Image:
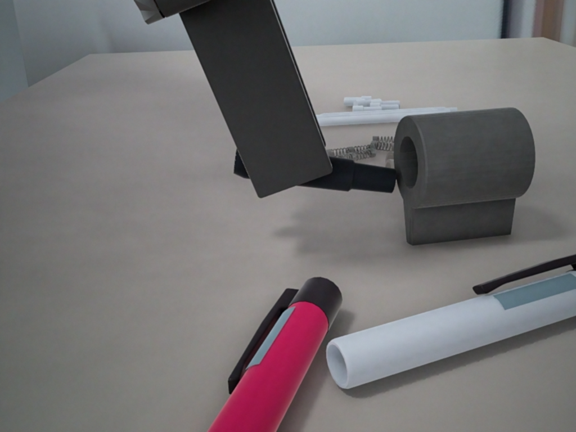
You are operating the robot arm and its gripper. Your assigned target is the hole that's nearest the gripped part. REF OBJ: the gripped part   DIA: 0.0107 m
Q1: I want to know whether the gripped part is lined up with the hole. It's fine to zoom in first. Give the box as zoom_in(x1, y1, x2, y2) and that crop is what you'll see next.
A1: zoom_in(270, 100, 420, 250)
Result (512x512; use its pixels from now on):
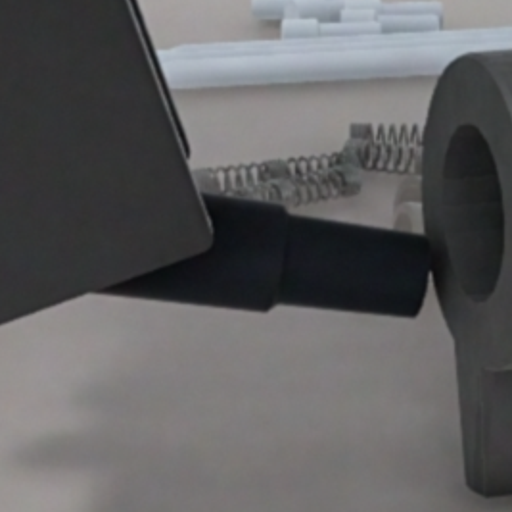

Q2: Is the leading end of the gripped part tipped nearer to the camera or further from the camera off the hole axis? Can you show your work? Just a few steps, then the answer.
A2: If it were straight, the gripped part would be seen about 72° from end-on
It's seen about 75° from end-on
Its rear end leans 75 - 72 = 3° further from the camera, so its leading end points nearer to the camera
=> nearer

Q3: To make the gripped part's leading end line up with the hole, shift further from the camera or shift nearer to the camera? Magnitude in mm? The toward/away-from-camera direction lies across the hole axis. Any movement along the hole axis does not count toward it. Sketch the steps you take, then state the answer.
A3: Leading end at [418, 276], hole at [472, 213]
Gap along the axis ≈ 2.2 mm
Pushed straight in, it lands at [440, 274]
Its miss has a component of 36.4 px further from the camera
Scale that way ≈ 3.64 px/mm
Offset = 36.4 / 3.64 = 10.0 mm
=> nearer, 10.0 mm

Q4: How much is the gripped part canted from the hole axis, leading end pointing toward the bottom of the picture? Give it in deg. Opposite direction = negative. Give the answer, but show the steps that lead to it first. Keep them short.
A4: Leading end at [418, 276]
10 mm back along its center line: [314, 263]
If it were straight, that would be at [315, 286]
The difference has a component of 23.4 px toward the top of the picture
At about 10.81 px/mm, that's 23.4 / 10.81 = 2.2 mm
Its rear end leans asin(2.2 / 10) = 13° that way, so its leading end points toward the bottom of the picture
=> 13
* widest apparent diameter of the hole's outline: 179 px
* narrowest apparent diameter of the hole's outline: 61 px
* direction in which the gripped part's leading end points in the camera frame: [0.99, 0.12, 0.11]
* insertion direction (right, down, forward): [0.98, -0.10, 0.16]
